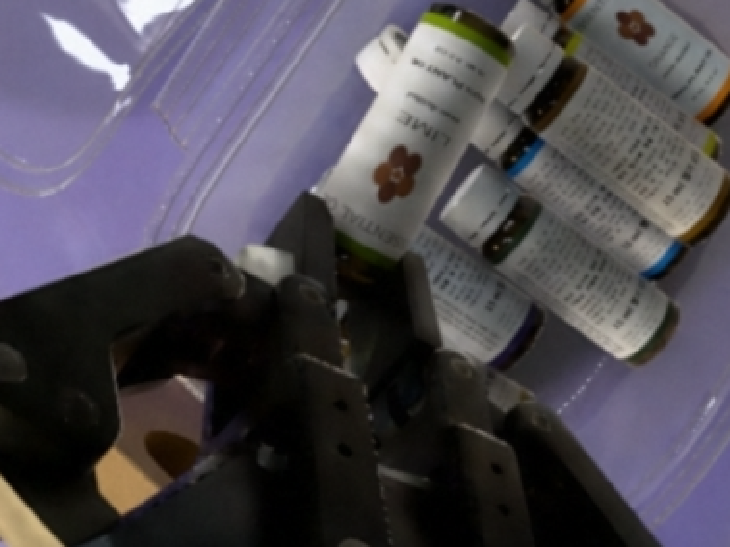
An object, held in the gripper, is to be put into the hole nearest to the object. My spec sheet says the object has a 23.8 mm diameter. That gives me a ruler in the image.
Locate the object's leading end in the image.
[324, 285]
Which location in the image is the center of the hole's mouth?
[193, 465]
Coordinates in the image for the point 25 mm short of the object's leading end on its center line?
[380, 193]
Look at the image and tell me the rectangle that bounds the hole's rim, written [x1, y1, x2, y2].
[144, 430, 242, 501]
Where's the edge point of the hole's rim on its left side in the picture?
[146, 433]
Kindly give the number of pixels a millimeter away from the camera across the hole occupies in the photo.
1.6
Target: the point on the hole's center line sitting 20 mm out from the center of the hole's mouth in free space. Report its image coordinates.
[237, 403]
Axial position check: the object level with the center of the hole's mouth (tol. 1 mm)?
No
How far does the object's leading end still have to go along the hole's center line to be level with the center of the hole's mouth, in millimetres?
56.5 mm
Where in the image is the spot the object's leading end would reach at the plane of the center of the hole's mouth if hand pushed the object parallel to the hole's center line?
[196, 472]
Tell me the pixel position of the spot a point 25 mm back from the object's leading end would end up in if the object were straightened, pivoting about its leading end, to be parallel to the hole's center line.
[383, 194]
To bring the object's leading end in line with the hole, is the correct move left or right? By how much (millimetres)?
1.5 mm left
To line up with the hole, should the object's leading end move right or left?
Left
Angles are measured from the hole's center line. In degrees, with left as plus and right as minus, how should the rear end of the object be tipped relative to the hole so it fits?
-2°
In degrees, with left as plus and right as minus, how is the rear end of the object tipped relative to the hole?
+2°
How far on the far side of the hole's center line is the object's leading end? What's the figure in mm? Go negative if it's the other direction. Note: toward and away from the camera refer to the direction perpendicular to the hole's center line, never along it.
-2.6
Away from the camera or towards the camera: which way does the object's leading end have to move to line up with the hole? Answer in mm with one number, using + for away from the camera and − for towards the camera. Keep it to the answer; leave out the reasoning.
2.6
